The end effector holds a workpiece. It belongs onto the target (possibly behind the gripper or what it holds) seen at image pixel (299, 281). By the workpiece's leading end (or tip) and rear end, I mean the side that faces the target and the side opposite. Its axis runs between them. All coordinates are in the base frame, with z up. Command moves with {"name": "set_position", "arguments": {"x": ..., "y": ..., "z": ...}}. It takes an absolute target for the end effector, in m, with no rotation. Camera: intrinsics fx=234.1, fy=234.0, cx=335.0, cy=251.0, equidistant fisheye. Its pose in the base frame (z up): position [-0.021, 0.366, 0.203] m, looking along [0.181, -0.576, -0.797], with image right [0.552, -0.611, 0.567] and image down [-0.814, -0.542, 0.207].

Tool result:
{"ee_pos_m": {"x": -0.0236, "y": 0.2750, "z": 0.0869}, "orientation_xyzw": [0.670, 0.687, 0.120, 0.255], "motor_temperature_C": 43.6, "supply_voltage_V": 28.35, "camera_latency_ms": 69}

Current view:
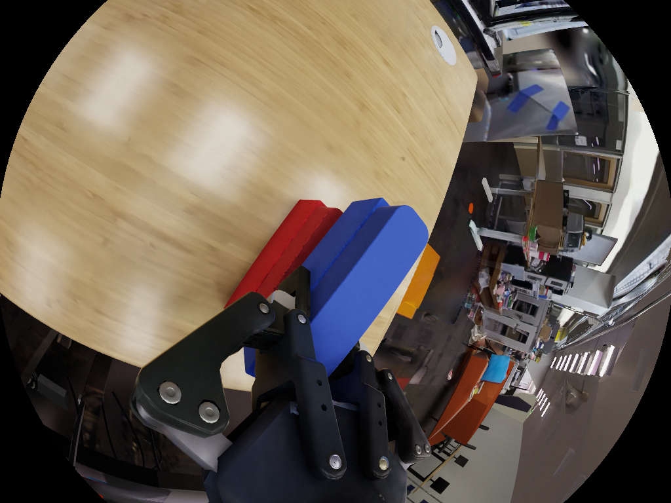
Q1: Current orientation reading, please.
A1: [0.670, 0.687, 0.120, 0.255]
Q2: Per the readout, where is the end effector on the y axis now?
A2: 0.2750
